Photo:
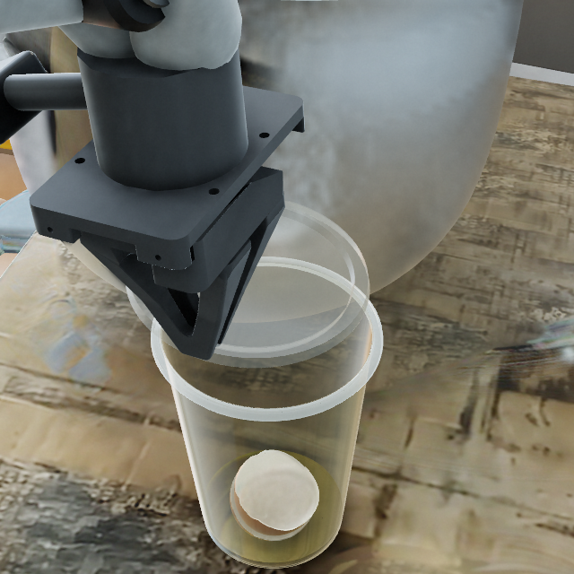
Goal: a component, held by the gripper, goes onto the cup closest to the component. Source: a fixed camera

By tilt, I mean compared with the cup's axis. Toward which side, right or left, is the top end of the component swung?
right
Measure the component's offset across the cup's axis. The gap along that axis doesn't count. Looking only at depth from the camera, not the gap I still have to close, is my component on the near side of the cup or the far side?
It's on the far side.
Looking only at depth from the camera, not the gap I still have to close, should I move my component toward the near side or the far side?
Toward the near side.
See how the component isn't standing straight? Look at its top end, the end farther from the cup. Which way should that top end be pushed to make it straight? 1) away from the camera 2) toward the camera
1
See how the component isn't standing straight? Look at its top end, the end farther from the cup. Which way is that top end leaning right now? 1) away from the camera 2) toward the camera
2
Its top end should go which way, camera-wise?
Away from the camera.
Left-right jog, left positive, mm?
-9.0 mm
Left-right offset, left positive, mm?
9.0 mm
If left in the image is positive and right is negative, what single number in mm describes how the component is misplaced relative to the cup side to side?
+9.0 mm
